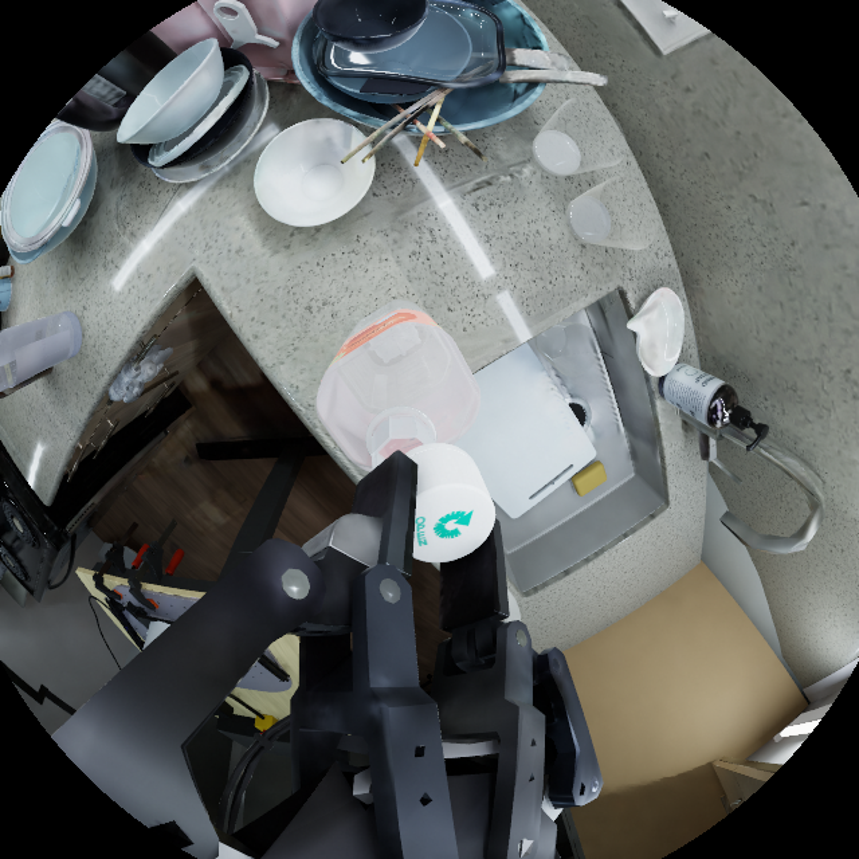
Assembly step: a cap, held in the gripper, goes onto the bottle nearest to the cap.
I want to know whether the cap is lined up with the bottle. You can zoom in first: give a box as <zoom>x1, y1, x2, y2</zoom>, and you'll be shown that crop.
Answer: <zoom>320, 350, 530, 560</zoom>
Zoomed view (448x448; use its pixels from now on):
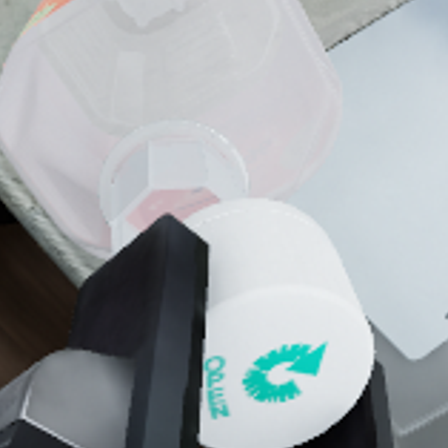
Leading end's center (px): (239, 289)
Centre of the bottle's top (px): (182, 244)
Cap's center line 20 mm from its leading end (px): (268, 366)
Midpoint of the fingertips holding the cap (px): (238, 323)
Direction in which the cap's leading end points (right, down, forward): [-0.19, -0.40, 0.90]
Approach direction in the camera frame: [-0.12, -0.43, 0.90]
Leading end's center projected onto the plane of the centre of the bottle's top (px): (226, 228)
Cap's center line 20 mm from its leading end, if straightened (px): (258, 370)
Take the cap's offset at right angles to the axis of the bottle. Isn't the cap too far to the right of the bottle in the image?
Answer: Yes
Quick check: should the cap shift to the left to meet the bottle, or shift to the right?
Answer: It should shift to the left.
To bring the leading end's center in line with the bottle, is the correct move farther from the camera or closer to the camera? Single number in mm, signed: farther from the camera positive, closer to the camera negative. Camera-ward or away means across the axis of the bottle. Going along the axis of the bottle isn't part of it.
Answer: +1.9
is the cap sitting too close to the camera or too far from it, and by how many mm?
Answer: too close to the camera, 1.9 mm
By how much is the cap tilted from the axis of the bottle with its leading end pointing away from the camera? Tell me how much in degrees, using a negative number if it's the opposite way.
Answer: +1
